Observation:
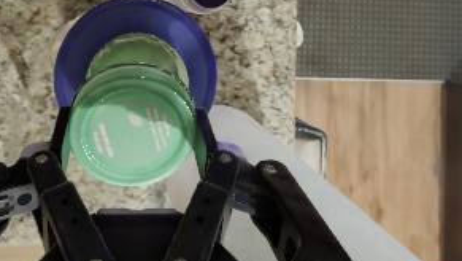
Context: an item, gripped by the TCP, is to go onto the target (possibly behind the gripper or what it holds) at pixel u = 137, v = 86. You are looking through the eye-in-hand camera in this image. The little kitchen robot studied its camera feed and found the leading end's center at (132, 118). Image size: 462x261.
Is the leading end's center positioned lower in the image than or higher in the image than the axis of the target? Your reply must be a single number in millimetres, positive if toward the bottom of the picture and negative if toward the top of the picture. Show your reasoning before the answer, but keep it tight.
Leading end at (132, 118), target at (137, 86)
Gap along the axis ≈ 25.8 mm
Pushed straight on, it lands at (131, 105)
Its miss has a component of 19.2 px toward the bottom of the picture
Scale that way ≈ 1.56 px/mm
Offset = 19.2 / 1.56 = 12.3 mm
Final answer: 12.3
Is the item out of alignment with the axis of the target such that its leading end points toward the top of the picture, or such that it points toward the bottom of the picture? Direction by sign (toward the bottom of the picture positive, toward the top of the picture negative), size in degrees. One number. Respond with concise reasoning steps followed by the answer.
Leading end at (132, 118)
10 mm back along its center line: (133, 129)
If it were straight, that would be at (133, 124)
The difference has a component of 5.6 px toward the bottom of the picture
At about 1.86 px/mm, that's 5.6 / 1.86 = 3.0 mm
Its rear end leans asin(3.0 / 10) = 17° that way, so its leading end points toward the top of the picture
Final answer: -17
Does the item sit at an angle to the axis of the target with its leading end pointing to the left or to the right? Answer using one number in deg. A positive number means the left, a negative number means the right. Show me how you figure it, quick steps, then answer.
Leading end at (132, 118)
10 mm back along its center line: (133, 129)
If it were straight, that would be at (133, 124)
The difference has a component of 0.5 px to the left
At about 1.84 px/mm, that's 0.5 / 1.84 = 0.3 mm
Its rear end leans asin(0.3 / 10) = 2° that way, so its leading end points to the right
Final answer: -2
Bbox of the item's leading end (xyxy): [68, 60, 195, 170]
